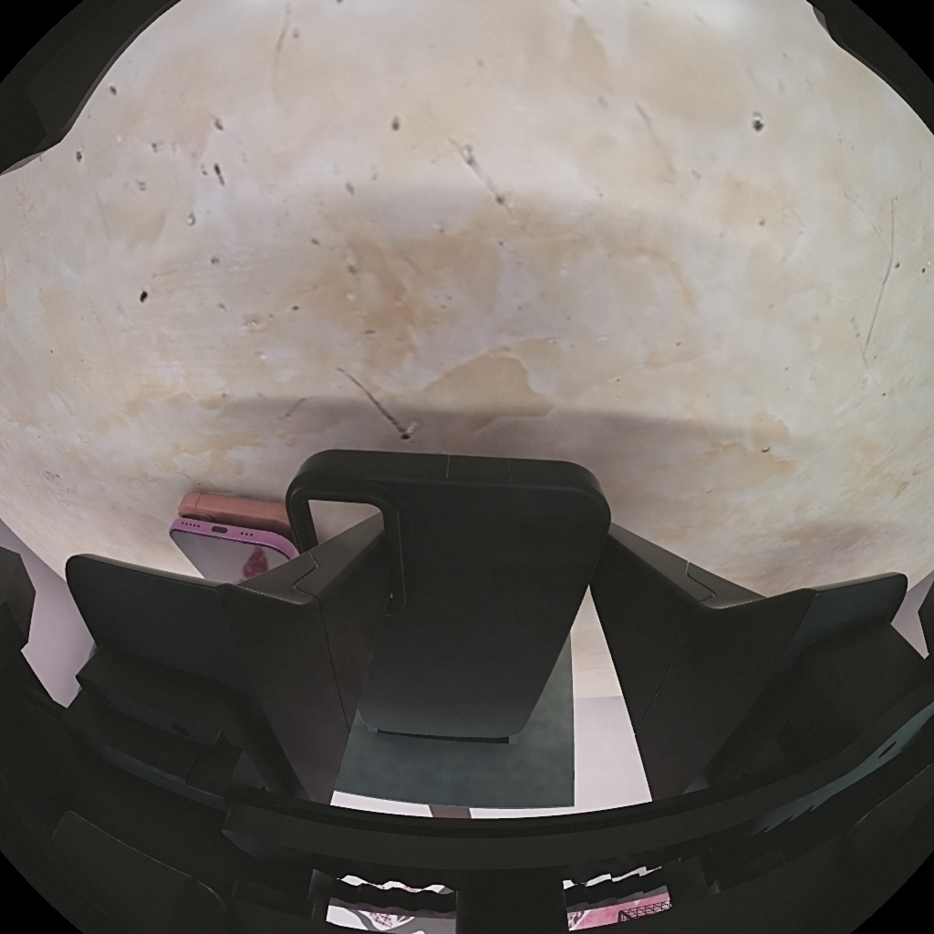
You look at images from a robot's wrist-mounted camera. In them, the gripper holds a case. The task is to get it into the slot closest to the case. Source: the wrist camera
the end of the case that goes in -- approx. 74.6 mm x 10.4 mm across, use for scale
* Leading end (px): (443, 727)
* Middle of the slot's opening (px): (443, 728)
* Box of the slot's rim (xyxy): [366, 708, 519, 743]
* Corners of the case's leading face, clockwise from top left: (380, 712), (506, 719), (507, 738), (378, 731)
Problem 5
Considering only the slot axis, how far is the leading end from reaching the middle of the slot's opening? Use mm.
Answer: Hard to tell from nearly end-on: about 6 to 30 mm. A look from the side would settle it.
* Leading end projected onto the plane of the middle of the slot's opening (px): (442, 729)
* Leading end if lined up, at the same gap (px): (443, 726)
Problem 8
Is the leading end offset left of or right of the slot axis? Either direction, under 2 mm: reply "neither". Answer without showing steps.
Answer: neither
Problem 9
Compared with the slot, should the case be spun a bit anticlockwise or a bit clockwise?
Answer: clockwise
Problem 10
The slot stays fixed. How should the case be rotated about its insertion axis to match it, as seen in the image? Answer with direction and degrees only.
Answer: clockwise 1.6 degrees
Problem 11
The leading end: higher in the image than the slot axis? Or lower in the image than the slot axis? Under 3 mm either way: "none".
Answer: none
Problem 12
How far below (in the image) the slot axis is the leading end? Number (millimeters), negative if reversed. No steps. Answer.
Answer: 0.5
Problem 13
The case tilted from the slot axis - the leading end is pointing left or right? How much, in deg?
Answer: Right, 0.2 degrees
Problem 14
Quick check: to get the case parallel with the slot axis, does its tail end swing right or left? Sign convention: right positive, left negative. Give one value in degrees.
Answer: 0.2
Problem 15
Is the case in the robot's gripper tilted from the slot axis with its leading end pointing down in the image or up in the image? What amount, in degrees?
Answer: Down, 13.3 degrees
